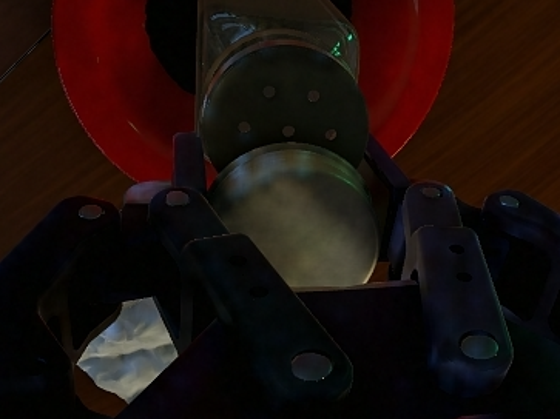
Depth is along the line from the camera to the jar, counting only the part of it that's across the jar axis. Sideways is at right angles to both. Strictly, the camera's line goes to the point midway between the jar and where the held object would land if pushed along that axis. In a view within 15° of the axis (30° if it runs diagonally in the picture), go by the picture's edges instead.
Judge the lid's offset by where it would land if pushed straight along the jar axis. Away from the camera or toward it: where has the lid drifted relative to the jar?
Away from it
